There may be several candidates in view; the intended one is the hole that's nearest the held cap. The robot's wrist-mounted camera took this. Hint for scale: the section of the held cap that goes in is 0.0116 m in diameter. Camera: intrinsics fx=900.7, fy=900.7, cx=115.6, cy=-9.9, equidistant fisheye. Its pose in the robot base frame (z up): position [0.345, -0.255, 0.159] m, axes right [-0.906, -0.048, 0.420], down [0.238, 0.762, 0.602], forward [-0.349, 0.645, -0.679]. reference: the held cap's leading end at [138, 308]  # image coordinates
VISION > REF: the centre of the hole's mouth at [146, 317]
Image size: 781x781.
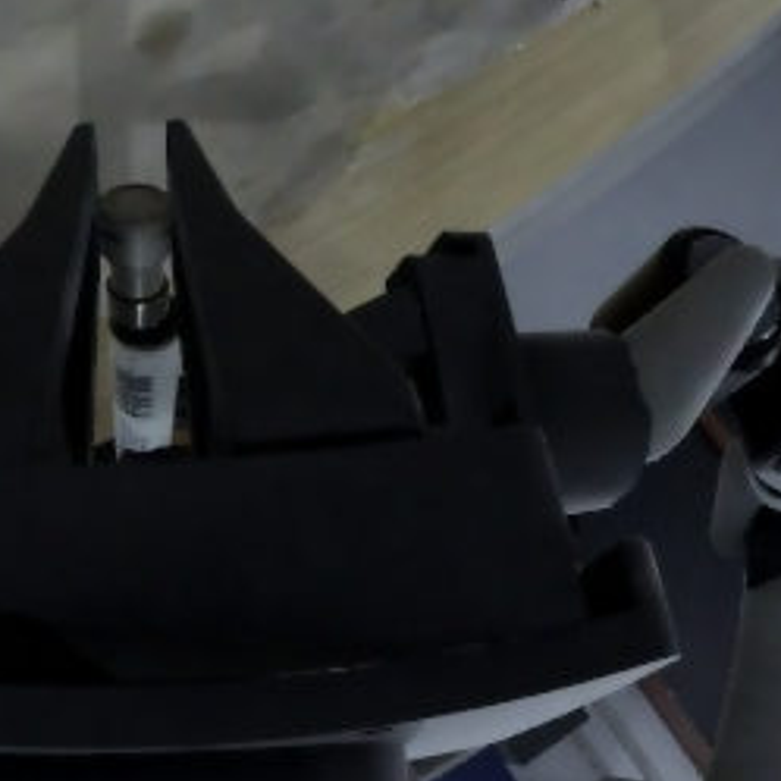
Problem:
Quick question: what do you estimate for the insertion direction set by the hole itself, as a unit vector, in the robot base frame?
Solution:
[-0.07, 1.00, 0.00]
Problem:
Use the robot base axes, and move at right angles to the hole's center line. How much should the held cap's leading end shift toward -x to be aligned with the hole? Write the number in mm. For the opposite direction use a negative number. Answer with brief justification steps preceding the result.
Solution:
Move to the right ≈ 1.5 mm, along [-0.89, -0.07, 0.44]
Move away from the viewer ≈ 0.4 mm, along [-0.44, -0.04, -0.90]
x: 1.5 × -0.89 + 0.4 × -0.44 = -1.5 mm
=> 1.5
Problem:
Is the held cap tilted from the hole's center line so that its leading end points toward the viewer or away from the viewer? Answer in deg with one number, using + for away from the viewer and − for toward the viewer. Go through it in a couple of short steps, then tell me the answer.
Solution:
If it were straight, the held cap would be seen about 28° from end-on
It's seen about 49° from end-on
Its tail end leans 49 - 28 = 21° away from the viewer, so its leading end points toward the viewer
=> -21
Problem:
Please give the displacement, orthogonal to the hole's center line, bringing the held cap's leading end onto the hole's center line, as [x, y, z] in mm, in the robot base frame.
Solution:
[-1.6, -0.1, 0.3]
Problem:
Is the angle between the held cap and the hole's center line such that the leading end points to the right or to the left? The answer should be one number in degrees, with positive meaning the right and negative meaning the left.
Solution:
2
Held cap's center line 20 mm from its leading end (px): [135, 222]
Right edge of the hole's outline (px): [178, 317]
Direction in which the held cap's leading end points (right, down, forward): [0.03, 0.93, 0.36]
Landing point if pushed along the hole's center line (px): [137, 319]
